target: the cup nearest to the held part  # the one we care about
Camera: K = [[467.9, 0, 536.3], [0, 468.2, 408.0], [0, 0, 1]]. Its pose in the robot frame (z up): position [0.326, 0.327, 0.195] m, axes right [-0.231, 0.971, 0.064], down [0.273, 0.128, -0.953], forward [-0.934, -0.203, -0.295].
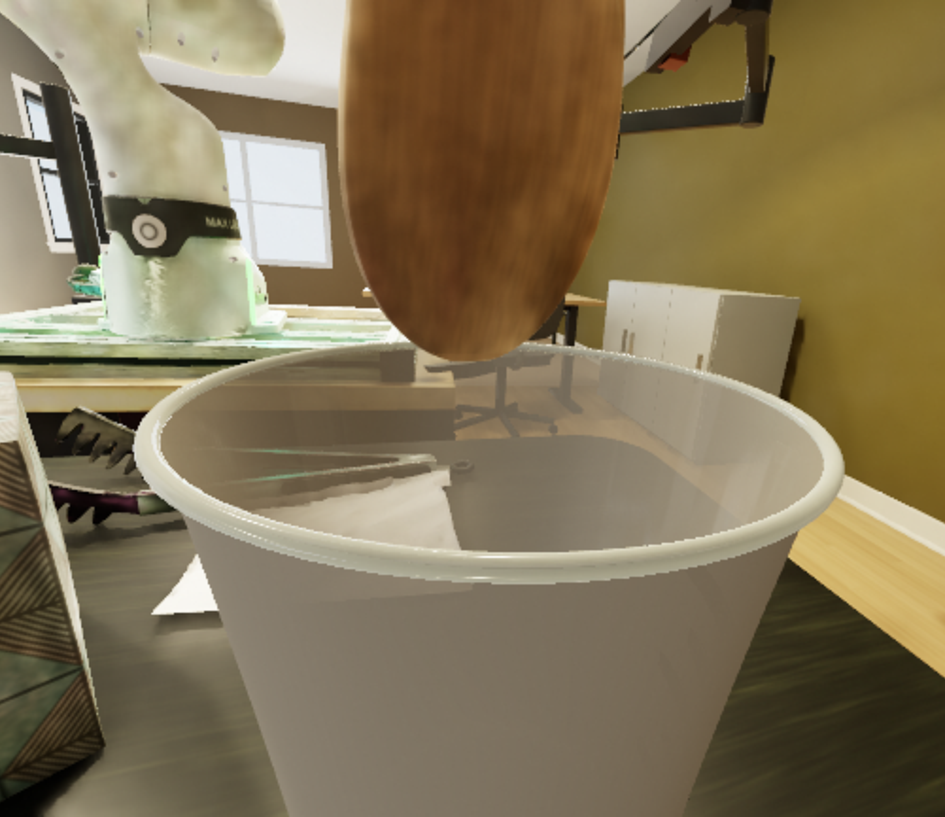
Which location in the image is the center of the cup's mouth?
(511, 388)
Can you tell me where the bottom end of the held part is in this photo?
(465, 359)
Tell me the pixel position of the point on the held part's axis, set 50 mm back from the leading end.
(487, 57)
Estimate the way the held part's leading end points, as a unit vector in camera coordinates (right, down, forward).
[-0.12, 0.94, 0.33]
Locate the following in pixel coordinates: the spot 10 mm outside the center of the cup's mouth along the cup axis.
(514, 329)
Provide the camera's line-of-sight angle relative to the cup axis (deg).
75°
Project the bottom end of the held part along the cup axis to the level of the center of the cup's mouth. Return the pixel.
(465, 368)
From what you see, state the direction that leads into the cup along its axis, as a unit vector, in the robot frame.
[0.00, 0.00, -1.00]
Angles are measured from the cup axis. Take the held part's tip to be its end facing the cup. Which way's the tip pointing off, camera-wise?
Away from the camera.
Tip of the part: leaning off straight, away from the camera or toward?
Away
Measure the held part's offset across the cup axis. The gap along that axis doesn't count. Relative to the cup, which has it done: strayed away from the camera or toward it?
away
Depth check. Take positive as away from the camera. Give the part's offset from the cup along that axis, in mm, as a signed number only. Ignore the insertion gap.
+13.8
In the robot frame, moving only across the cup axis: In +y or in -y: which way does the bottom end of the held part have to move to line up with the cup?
+y
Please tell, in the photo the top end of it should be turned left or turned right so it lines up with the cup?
left
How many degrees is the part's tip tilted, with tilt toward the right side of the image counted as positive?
-3°
